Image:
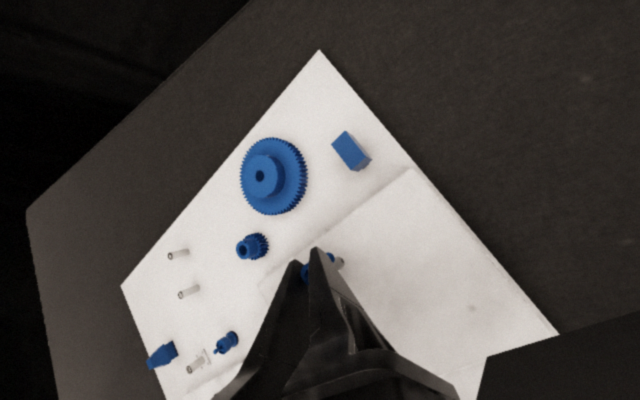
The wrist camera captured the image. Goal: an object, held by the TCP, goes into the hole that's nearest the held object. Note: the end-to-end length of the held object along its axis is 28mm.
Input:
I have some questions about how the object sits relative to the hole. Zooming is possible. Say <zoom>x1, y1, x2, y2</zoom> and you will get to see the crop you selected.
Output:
<zoom>280, 220, 380, 320</zoom>
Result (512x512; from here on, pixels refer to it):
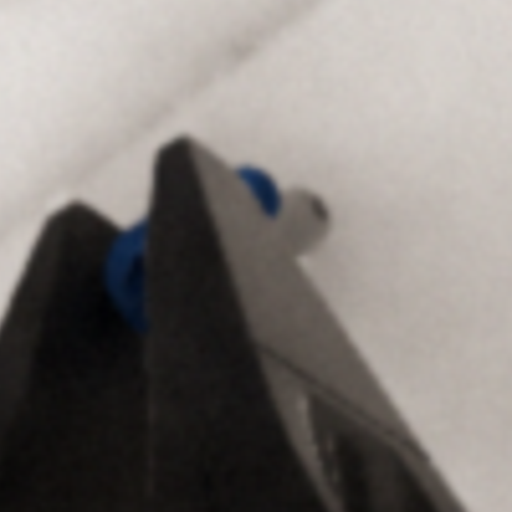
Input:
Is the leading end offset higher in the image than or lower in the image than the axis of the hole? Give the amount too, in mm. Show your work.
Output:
Leading end at [250, 196], hole at [298, 220]
Gap along the axis ≈ 9.1 mm
Pushed straight in, it lands at [278, 177]
Its miss has a component of 40.6 px toward the top of the picture
Scale that way ≈ 7.37 px/mm
Offset = 40.6 / 7.37 = 5.5 mm
Final answer: higher, 5.5 mm
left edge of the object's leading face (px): [220, 192]
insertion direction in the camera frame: [0.44, -0.05, 0.90]
